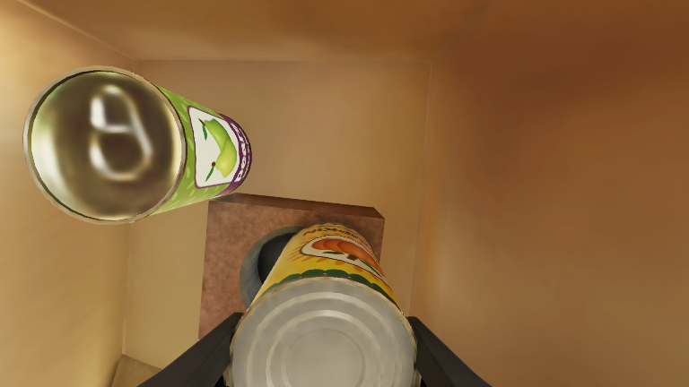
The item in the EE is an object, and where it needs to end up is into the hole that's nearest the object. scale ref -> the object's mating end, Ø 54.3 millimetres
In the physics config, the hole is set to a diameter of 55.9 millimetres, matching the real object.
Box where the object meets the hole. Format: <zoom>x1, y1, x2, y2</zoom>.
<zoom>130, 77, 440, 387</zoom>
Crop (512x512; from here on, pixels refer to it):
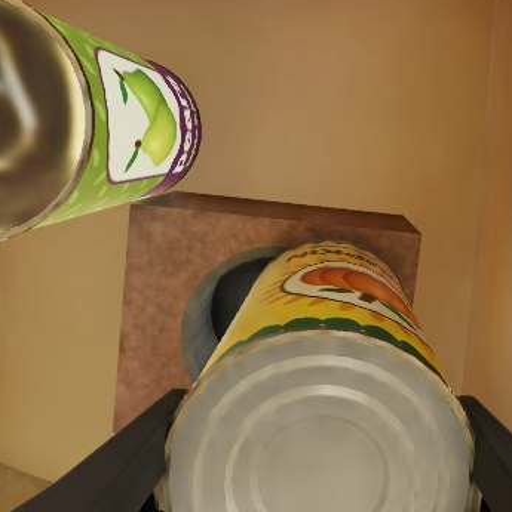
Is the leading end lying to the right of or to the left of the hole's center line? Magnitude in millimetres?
15.8 mm right
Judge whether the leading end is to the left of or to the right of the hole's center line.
Right
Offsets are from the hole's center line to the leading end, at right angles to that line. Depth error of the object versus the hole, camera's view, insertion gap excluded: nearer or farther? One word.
nearer
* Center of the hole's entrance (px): [275, 338]
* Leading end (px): [327, 319]
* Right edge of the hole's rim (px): [358, 351]
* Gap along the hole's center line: 0.9 mm
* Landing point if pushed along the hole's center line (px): [327, 318]
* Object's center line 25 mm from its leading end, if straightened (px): [326, 347]
